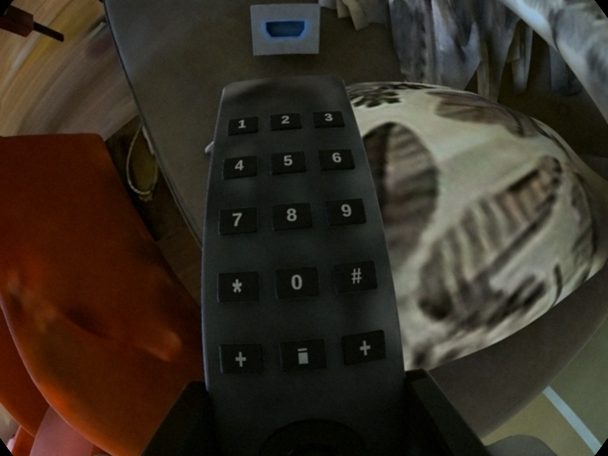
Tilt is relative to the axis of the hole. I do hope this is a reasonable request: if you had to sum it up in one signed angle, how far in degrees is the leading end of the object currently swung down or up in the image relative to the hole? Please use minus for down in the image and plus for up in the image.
+18.0°
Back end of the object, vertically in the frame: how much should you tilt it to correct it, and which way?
18.0°, up
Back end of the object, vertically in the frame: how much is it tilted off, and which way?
18.0°, down
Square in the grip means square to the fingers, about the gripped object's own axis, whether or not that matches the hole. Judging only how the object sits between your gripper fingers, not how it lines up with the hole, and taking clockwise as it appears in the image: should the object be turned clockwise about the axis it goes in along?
No
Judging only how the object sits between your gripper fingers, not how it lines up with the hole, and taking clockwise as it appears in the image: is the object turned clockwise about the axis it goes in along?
Yes
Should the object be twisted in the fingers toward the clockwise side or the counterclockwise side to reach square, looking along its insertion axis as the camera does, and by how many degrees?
the counterclockwise side, 1.9 degrees
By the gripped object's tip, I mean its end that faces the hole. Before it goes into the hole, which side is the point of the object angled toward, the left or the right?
It's angled toward the left.
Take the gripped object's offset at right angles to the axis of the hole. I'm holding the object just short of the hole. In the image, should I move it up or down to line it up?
up
